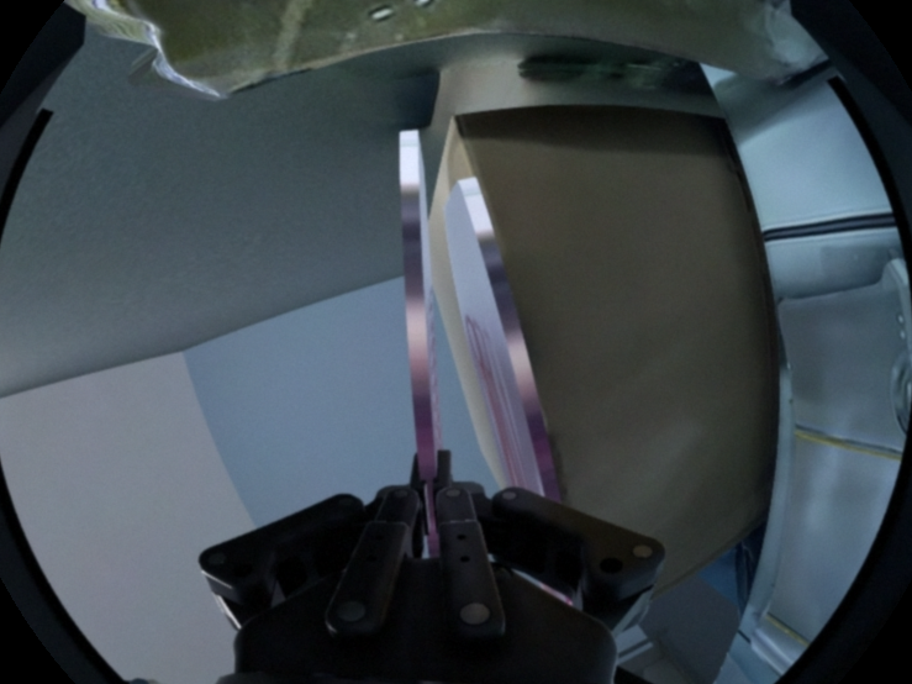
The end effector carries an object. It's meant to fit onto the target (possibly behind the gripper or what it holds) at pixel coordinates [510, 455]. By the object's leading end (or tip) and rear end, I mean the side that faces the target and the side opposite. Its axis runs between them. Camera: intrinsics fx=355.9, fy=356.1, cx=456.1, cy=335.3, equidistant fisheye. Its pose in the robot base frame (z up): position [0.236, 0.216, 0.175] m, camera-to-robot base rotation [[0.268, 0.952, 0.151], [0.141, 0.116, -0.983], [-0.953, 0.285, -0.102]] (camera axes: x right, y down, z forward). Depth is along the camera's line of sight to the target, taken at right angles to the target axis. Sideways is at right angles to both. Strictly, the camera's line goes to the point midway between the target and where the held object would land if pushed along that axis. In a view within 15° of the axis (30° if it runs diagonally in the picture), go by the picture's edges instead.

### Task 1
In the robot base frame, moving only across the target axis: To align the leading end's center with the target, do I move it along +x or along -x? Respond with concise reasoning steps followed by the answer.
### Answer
Move down in the image ≈ 17.1 mm, along [0.89, 0.46, 0.00]
Move farther from the camera ≈ 19.6 mm, along [0.46, -0.89, 0.00]
x: 17.1 × 0.89 + 19.6 × 0.46 = 24.2 mm
So: +x
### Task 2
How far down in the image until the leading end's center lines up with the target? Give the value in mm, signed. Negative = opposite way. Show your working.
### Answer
Leading end at (439, 447), target at (510, 455)
Gap along the axis ≈ 38.1 mm
Pushed straight on, it lands at (505, 426)
Its miss has a component of 29.2 px up in the image
Scale that way ≈ 1.71 px/mm
Offset = 29.2 / 1.71 = 17.1 mm
So: +17.1
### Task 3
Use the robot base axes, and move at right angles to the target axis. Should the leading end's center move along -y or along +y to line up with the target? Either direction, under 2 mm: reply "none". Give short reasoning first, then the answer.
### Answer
Move down in the image ≈ 17.1 mm, along [0.89, 0.46, 0.00]
Move farther from the camera ≈ 19.6 mm, along [0.46, -0.89, 0.00]
y: 17.1 × 0.46 + 19.6 × -0.89 = -9.6 mm
So: -y
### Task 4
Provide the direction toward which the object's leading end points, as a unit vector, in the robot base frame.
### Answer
[0.22, 0.10, -0.97]
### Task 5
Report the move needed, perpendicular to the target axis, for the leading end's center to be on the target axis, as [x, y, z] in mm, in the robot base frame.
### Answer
[24.3, -9.4, 0.0]
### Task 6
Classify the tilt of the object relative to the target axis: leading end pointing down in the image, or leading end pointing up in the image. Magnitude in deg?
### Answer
down, 14°
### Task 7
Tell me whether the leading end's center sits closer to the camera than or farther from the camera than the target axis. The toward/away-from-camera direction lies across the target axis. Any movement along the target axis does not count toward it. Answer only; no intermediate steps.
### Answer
closer
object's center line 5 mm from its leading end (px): (430, 448)
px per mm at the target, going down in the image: 1.6
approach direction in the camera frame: [0.95, -0.28, 0.10]
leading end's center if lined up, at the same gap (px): (450, 475)
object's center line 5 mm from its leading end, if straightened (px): (431, 450)
